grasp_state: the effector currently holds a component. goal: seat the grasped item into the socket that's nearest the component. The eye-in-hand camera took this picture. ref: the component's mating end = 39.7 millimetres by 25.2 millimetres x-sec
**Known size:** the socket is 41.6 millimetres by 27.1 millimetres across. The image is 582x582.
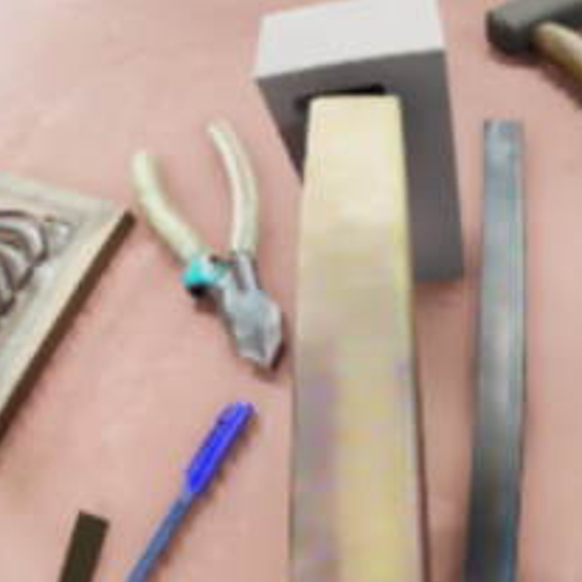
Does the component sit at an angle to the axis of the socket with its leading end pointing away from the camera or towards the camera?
Away
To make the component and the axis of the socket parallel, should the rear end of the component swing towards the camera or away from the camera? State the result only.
Away
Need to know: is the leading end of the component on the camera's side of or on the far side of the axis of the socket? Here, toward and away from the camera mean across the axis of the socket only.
Camera's side
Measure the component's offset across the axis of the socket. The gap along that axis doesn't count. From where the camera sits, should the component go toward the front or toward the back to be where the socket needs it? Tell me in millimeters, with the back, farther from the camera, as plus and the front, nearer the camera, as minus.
+4.0 mm
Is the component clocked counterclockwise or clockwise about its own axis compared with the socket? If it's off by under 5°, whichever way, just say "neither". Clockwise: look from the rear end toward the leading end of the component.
Clockwise
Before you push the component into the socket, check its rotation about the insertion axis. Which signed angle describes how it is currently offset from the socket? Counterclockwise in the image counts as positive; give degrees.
-10°
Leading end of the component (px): [356, 145]
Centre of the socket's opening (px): [350, 137]
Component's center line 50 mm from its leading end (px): [357, 270]
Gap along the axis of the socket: 0.77 cm
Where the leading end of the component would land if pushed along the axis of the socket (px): [356, 128]
